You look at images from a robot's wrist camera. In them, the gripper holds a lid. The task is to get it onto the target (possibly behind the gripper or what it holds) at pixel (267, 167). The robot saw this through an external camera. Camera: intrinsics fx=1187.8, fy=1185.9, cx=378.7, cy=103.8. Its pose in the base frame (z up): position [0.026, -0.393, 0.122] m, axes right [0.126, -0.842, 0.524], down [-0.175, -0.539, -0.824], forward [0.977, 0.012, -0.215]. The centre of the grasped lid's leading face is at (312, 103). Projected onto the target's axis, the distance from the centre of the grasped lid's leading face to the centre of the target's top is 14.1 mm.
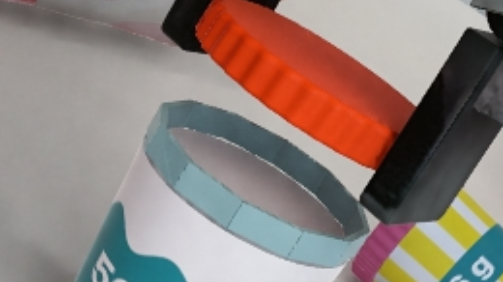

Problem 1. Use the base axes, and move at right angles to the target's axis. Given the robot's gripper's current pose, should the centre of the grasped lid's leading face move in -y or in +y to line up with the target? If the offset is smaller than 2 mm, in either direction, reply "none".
none
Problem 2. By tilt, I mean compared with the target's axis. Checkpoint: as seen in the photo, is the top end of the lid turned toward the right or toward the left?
right
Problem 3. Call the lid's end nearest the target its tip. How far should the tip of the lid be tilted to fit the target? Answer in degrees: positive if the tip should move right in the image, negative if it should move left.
+2°
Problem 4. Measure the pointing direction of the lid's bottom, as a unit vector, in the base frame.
[-0.05, 0.03, -1.00]
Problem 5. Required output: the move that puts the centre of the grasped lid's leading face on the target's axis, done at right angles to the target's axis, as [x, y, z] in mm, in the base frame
[-4.2, 0.6, 0.0]
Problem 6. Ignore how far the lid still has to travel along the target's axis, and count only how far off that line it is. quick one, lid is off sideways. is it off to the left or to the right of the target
to the right
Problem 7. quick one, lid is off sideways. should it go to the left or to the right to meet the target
to the left
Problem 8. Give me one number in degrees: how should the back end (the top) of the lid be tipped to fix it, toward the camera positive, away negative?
+3°
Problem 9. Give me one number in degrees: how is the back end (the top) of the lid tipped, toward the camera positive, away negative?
-3°
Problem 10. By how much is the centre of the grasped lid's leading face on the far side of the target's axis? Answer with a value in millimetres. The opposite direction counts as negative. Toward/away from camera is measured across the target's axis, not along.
4
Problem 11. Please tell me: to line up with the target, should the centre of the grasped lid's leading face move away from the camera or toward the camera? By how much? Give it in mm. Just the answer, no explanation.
4 mm toward
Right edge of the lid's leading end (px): (426, 178)
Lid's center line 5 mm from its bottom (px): (326, 81)
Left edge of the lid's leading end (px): (196, 26)
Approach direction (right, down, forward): [-0.52, 0.82, 0.21]
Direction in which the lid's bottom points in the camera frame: [-0.55, 0.82, 0.17]
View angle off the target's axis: 72 degrees
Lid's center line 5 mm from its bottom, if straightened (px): (325, 81)
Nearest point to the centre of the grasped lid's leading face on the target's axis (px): (305, 105)
